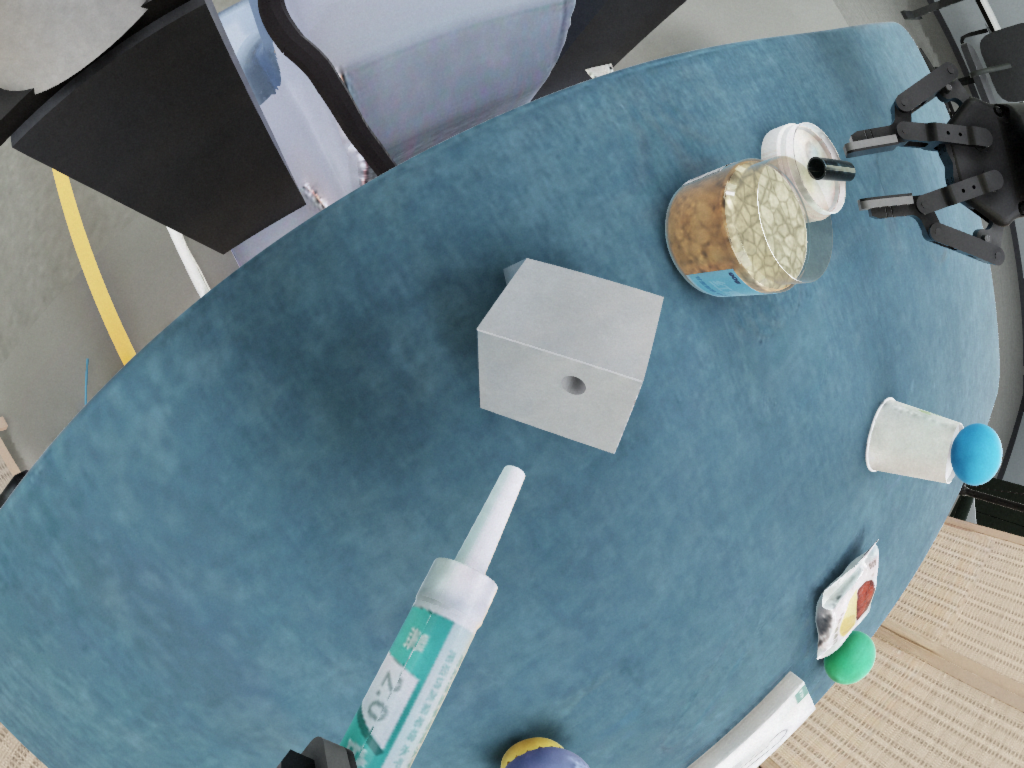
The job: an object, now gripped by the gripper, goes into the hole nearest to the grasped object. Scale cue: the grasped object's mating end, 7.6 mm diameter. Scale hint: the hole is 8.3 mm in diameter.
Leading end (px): (514, 472)
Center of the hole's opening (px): (573, 385)
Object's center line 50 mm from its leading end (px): (428, 650)
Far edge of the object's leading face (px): (512, 477)
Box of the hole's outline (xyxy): [561, 376, 585, 394]
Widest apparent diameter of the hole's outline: 26 px
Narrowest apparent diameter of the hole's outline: 17 px
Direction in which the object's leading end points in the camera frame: [0.37, -0.69, 0.62]
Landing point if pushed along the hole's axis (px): (561, 371)
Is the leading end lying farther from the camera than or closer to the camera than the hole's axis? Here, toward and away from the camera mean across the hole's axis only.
Closer
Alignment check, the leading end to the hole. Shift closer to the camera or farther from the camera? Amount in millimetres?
Farther, 4 mm
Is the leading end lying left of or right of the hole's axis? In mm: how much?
Left, 5 mm
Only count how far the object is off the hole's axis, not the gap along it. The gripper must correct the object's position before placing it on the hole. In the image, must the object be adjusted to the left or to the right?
To the right
